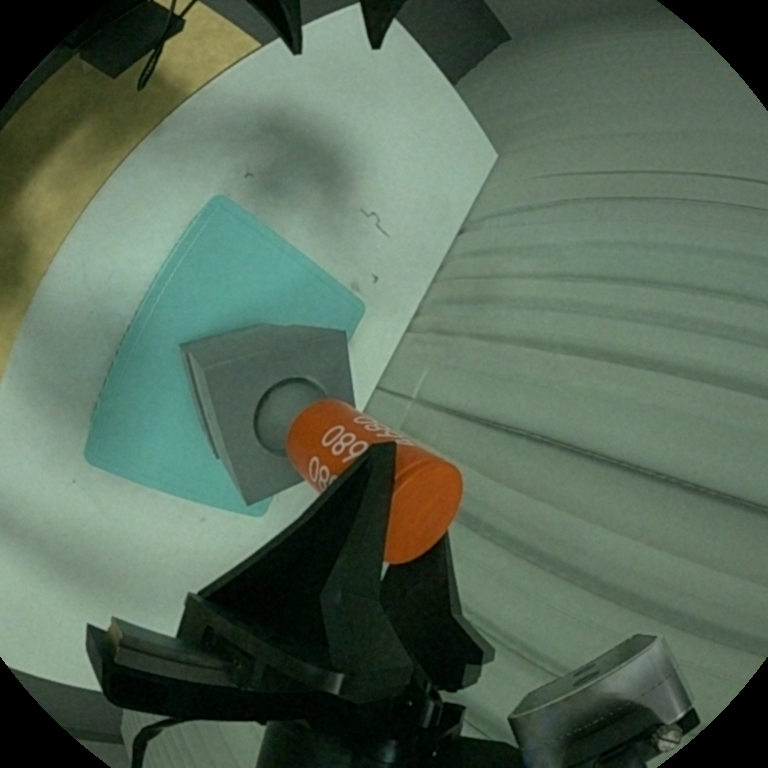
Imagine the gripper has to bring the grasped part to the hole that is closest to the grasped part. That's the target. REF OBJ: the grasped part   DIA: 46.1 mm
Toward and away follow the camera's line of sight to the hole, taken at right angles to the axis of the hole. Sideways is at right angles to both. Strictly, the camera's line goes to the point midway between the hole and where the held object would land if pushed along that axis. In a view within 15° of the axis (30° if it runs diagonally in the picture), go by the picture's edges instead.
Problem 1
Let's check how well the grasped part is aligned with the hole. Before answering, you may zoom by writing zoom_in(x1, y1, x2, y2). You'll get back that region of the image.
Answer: zoom_in(250, 290, 530, 570)
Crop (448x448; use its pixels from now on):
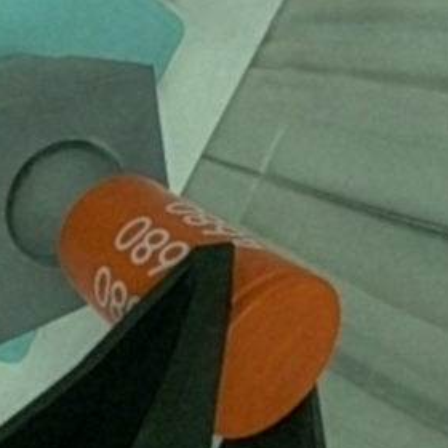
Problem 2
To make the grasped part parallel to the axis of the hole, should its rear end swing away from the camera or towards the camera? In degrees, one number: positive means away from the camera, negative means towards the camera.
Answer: 0
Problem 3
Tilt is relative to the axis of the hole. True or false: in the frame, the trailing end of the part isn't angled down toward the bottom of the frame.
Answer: False
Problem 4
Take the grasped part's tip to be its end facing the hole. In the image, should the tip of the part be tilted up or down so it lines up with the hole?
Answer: down
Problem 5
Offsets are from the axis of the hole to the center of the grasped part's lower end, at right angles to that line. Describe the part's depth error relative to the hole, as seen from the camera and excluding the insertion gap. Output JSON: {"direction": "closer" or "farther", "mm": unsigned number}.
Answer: {"direction": "farther", "mm": 8.1}
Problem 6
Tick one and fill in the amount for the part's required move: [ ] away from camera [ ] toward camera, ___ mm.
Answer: Toward camera, 8.1 mm
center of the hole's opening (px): [70, 206]
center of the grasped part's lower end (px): [119, 237]
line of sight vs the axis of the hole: 30 degrees
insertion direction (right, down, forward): [-0.64, -0.20, 0.74]
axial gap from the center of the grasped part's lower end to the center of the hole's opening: 25.9 mm
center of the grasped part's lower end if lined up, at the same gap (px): [102, 228]
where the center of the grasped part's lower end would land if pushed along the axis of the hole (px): [86, 215]
